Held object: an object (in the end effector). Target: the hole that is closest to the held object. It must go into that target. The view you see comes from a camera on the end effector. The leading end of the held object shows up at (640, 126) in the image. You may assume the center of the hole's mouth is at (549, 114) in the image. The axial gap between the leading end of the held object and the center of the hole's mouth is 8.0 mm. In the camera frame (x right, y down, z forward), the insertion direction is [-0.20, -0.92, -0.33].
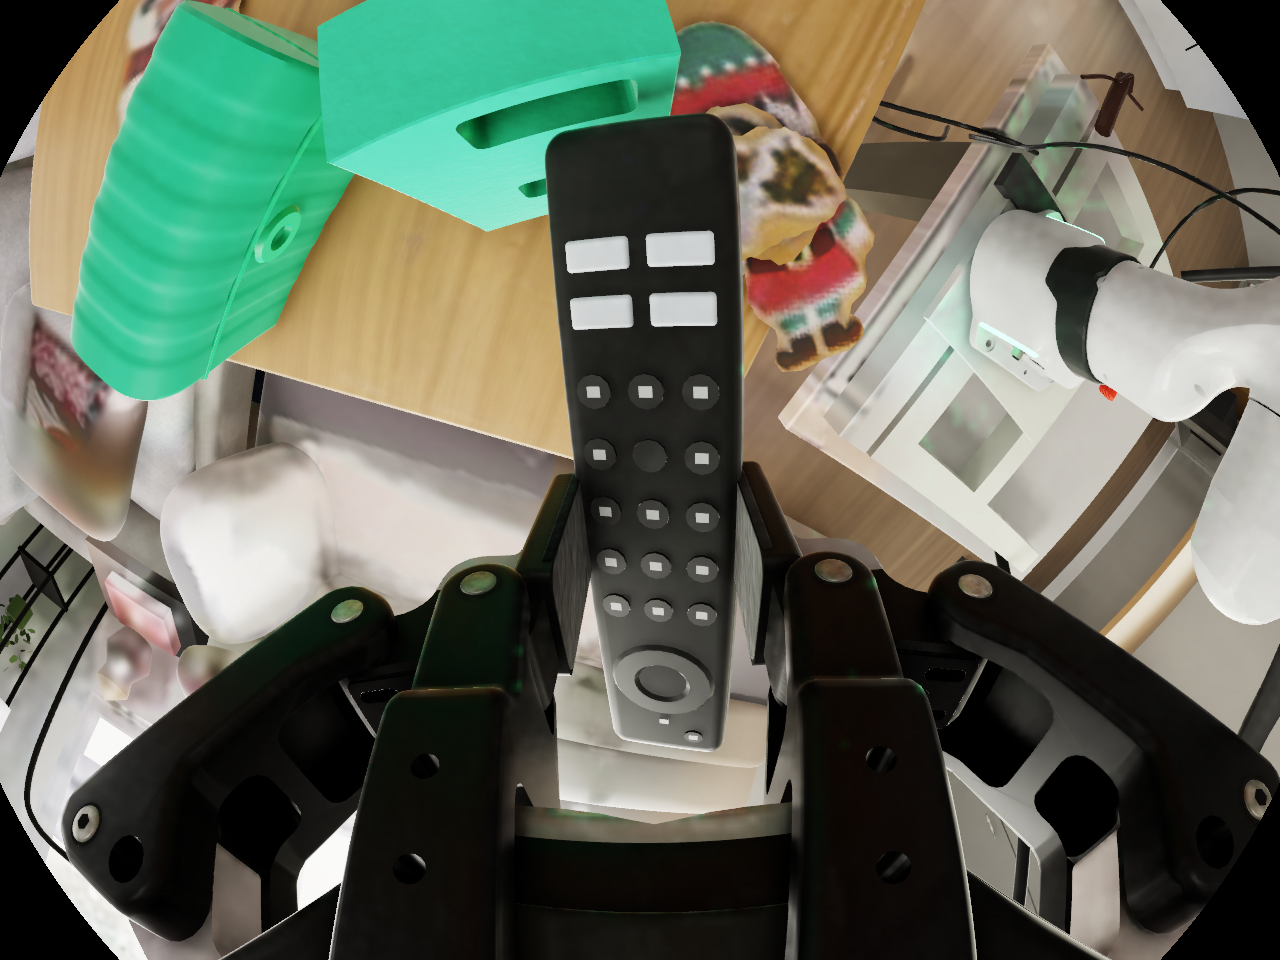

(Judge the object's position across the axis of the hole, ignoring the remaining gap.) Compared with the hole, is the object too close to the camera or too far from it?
Too close

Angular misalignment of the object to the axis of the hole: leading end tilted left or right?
Right

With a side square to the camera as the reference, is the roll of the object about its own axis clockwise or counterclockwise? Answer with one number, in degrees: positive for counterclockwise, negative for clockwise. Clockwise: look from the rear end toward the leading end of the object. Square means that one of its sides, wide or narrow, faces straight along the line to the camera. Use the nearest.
13

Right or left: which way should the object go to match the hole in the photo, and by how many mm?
Left, 15.4 mm

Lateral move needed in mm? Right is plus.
-15.4 mm

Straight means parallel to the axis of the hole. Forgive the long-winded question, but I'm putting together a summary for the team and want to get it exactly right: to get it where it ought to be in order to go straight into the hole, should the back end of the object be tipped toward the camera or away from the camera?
Toward

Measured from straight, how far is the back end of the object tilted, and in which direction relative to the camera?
5°, away from the camera

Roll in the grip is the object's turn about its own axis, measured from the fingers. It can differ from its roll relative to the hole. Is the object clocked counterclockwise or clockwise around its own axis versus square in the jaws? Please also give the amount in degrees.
Counterclockwise, 12 deg

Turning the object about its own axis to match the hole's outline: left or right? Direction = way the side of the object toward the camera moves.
Right

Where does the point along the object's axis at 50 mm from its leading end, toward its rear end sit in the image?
(656, 391)

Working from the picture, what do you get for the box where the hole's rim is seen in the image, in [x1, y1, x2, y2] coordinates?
[450, 76, 637, 151]

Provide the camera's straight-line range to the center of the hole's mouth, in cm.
10.0 cm

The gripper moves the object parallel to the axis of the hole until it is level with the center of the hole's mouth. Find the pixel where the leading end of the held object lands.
(631, 90)

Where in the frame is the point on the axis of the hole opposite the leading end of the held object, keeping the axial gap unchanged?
(557, 150)

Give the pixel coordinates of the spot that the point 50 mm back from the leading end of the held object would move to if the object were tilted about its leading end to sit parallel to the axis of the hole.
(696, 391)
